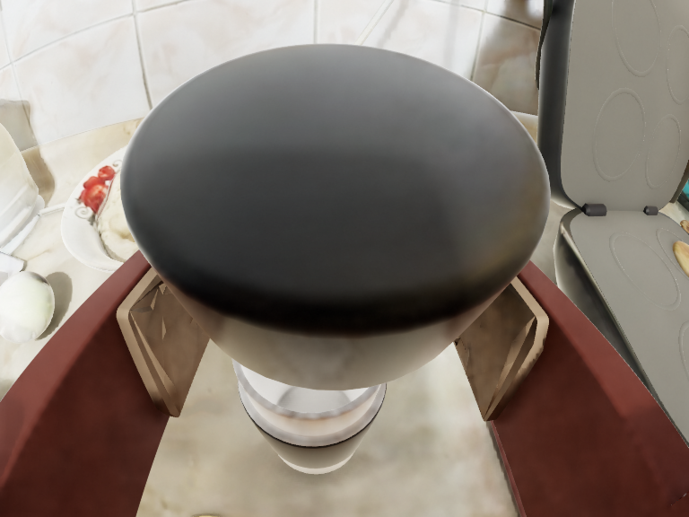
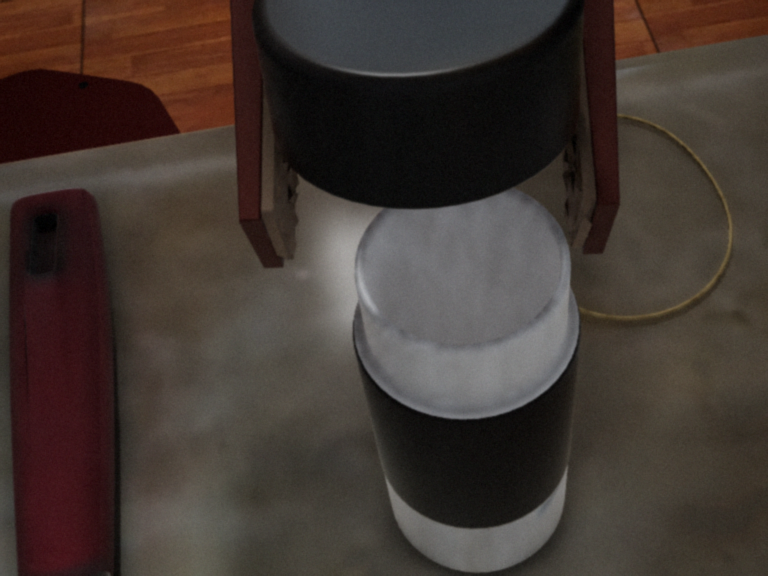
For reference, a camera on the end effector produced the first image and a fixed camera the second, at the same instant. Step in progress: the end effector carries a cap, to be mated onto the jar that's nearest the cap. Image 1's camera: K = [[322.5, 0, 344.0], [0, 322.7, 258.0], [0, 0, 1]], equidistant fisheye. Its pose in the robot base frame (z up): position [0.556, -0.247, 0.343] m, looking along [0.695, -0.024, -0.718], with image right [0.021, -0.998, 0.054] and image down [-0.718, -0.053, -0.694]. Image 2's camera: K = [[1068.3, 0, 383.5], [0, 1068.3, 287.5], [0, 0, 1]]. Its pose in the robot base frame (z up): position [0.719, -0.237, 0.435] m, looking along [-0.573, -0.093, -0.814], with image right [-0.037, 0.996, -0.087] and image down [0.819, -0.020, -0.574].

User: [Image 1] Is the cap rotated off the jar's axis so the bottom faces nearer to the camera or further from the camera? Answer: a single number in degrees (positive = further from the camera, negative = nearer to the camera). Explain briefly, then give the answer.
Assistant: Bottom at (332, 232)
20 mm back along its center line: (338, 125)
If it were straight, that would be at (338, 112)
The difference has a component of 10.4 px nearer to the camera
At about 2.96 px/mm, that's 10.4 / 2.96 = 3.5 mm
Its top leans asin(3.5 / 20) = 10° that way, so its bottom points further from the camera
=> 10
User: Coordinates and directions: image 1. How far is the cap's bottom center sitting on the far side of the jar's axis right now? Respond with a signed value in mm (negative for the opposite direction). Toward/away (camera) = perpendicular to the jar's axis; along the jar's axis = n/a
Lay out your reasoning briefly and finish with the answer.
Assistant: Image 1: bottom at (332, 232), jar at (309, 340)
Image 2: bottom at (424, 111), jar at (461, 258)
Let g be the gap along the axis, d the offset away from image 1's camera, and s the offset to the right in image 1
s ≈ 4.8 mm
In image 1 it looks 16.9 mm out along the axis: 0.49 g + 0.87 d - 0.05 s = 16.9
In image 2 it looks 24.6 mm out along the axis: 0.6 g - 0.8 d - 0.04 s = 24.6
Solving: g = 38.6 mm, d = -2.0 mm
=> -2.0
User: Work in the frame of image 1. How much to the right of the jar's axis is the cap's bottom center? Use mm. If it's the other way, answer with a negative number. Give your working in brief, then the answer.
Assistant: Bottom at (332, 232), jar at (309, 340)
Gap along the axis ≈ 38.7 mm
Pushed straight on, it lands at (328, 347)
Its miss has a component of 18.9 px to the right
Scale that way ≈ 3.92 px/mm
Offset = 18.9 / 3.92 = 4.8 mm
=> 4.8
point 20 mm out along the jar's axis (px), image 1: (306, 293)
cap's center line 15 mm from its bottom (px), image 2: (418, 31)
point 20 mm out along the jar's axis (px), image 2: (458, 191)
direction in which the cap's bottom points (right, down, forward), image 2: [0.09, 0.71, 0.70]
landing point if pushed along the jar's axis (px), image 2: (435, 252)
